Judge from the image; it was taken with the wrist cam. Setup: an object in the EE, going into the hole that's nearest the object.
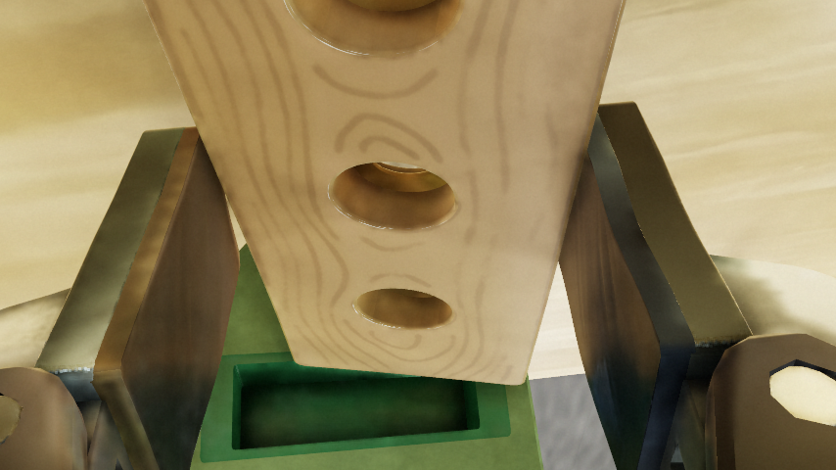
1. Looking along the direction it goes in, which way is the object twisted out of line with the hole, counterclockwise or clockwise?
It's twisted 12.5° clockwise out of line.
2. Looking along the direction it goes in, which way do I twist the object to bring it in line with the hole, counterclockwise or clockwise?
Twist it 12.5° counterclockwise.
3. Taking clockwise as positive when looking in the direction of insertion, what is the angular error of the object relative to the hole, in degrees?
12.5°
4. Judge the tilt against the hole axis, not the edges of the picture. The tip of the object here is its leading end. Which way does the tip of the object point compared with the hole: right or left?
Right
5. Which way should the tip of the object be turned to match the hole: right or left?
Left
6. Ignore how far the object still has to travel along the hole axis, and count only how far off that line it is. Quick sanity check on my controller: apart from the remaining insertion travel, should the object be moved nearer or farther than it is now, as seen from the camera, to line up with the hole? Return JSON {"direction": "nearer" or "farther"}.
{"direction": "nearer"}
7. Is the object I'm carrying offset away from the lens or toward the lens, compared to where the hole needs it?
It's offset away from the lens.
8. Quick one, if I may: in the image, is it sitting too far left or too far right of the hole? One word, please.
right
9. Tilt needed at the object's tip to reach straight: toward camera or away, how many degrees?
Away, 2.0°
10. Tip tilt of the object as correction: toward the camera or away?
As correction, the tip should be tilted 2.0° away from the camera.
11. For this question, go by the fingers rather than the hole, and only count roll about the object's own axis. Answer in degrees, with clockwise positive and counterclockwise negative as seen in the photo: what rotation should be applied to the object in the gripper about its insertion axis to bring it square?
-9.3°
